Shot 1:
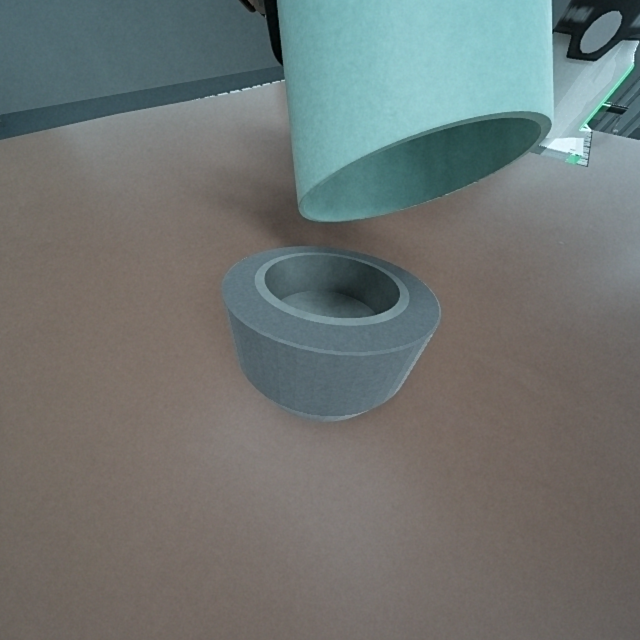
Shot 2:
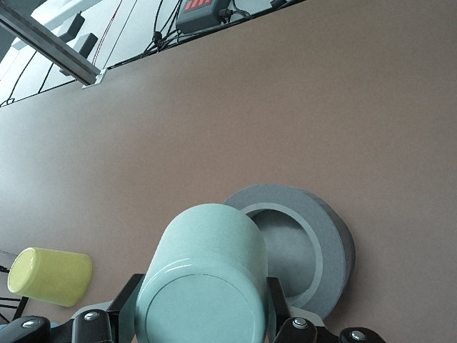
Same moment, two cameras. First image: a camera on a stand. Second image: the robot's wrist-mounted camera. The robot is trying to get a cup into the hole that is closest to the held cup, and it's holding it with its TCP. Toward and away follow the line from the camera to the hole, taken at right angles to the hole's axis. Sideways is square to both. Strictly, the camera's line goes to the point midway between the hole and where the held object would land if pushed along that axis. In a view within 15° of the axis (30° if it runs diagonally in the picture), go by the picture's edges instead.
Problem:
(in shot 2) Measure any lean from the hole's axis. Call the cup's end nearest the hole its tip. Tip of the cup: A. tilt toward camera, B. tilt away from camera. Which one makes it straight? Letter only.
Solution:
A
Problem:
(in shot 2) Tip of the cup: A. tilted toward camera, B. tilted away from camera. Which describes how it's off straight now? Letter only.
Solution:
B
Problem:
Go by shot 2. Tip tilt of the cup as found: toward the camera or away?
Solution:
As found, the tip is tilted 20° away from the camera.
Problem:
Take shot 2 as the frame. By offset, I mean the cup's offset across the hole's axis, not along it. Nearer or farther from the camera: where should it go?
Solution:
nearer
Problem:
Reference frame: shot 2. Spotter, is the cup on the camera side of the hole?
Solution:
No
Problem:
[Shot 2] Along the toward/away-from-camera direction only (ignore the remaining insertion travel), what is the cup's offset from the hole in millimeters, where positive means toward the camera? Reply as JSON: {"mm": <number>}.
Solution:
{"mm": -18.9}
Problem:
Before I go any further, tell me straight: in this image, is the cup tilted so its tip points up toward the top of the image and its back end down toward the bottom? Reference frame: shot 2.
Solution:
Yes
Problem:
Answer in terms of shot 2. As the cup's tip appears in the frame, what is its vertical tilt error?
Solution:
Tip tilted up
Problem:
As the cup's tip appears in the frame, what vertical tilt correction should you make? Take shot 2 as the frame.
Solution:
Tip tilted down
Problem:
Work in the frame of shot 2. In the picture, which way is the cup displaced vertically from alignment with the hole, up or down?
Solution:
Up
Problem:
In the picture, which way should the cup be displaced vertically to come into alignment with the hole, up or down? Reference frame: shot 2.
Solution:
Down
